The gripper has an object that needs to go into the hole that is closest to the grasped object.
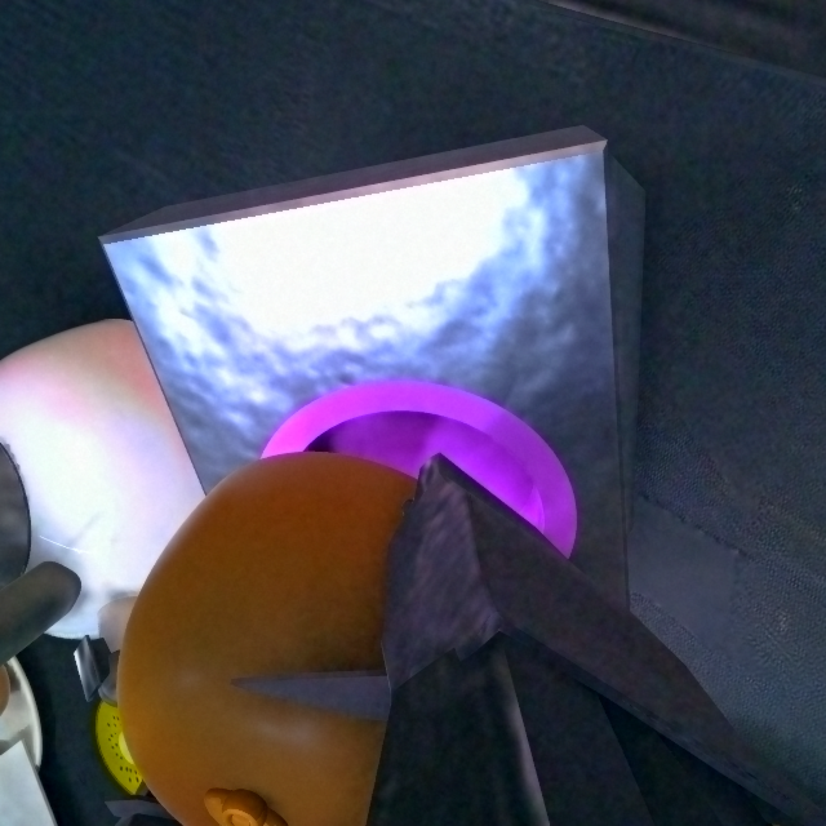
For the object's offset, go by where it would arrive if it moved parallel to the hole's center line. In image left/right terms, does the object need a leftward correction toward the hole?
No
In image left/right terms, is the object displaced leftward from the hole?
Yes
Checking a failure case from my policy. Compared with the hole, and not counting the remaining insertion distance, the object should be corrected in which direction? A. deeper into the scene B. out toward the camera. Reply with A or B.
A
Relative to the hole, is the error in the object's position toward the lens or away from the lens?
Toward the lens
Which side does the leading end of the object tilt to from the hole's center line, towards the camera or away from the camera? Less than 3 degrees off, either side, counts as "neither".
neither
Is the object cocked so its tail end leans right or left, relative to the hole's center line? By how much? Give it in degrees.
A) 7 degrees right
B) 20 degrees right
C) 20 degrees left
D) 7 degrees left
D
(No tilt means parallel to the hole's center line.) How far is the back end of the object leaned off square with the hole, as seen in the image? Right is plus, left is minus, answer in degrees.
-7°
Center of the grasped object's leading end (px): (349, 588)
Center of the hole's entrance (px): (411, 522)
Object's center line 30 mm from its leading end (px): (256, 793)
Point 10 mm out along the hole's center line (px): (406, 557)
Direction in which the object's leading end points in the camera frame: [0.22, -0.43, 0.88]
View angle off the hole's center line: 39 degrees
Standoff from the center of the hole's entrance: 31.5 mm
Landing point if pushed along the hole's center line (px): (381, 464)
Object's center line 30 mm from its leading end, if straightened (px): (294, 808)
